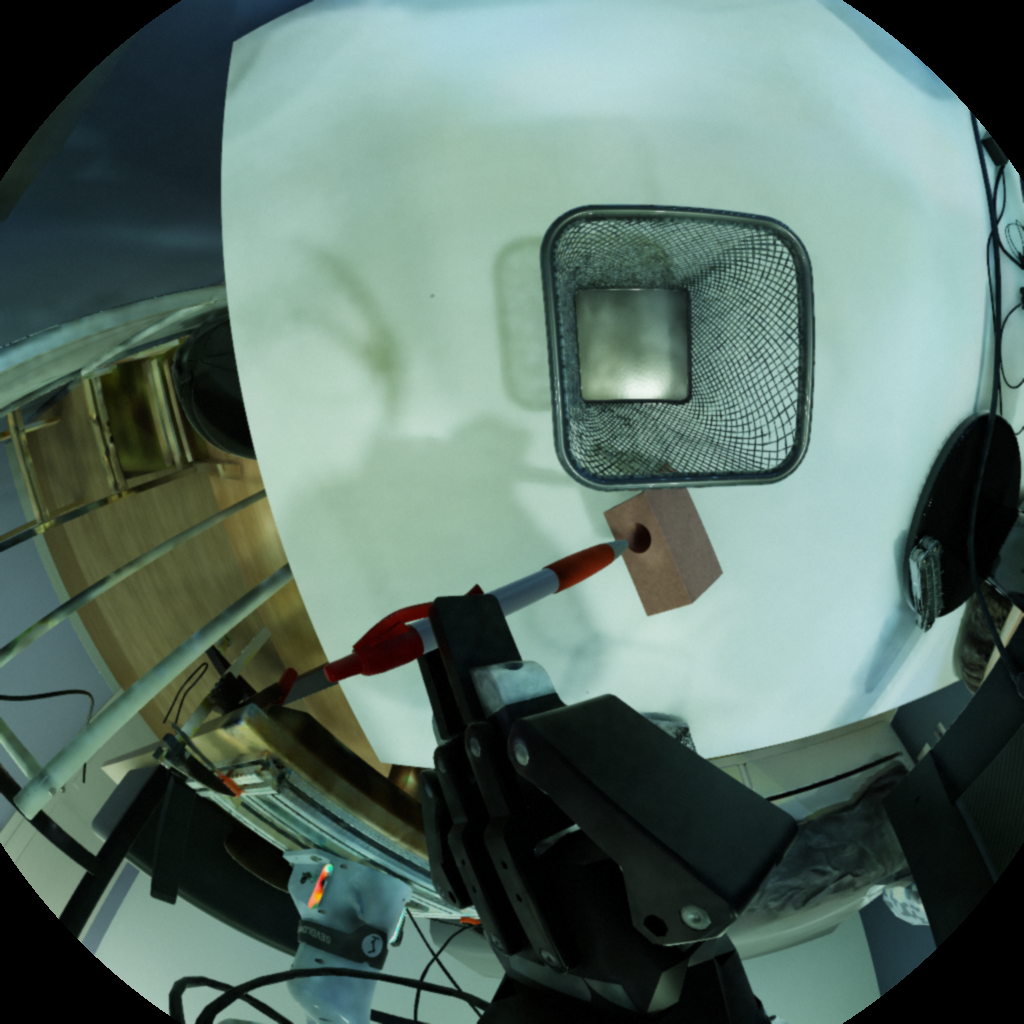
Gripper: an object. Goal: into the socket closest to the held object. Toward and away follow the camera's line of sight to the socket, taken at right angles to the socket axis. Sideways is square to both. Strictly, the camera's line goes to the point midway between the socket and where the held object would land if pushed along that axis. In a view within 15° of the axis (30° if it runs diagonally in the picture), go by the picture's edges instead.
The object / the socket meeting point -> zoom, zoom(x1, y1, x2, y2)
zoom(570, 490, 680, 600)
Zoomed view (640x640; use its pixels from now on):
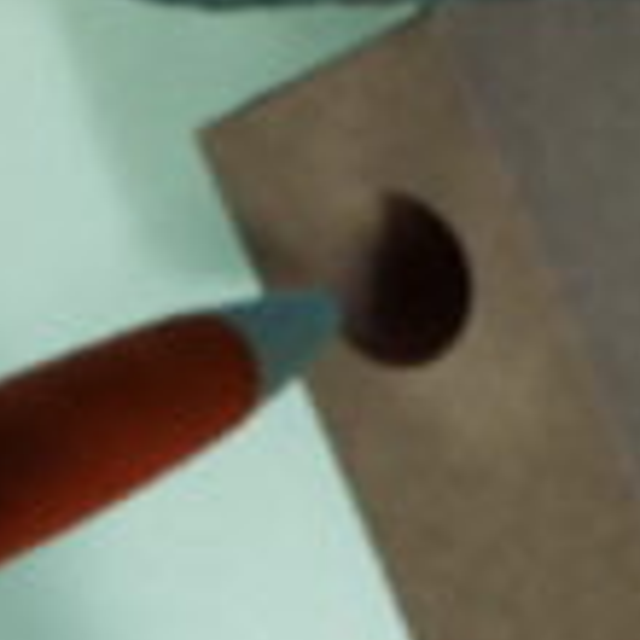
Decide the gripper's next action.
Move the object 0.0049 m to the near side. Then slide it straight in.
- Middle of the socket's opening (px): [392, 280]
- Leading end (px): [321, 315]
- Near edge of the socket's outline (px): [461, 245]
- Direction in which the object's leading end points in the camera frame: [0.72, -0.19, 0.67]
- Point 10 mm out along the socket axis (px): [330, 310]
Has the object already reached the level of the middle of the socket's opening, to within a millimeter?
No
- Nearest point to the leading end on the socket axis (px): [365, 293]
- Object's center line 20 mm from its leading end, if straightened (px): [185, 381]
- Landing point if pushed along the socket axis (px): [348, 302]
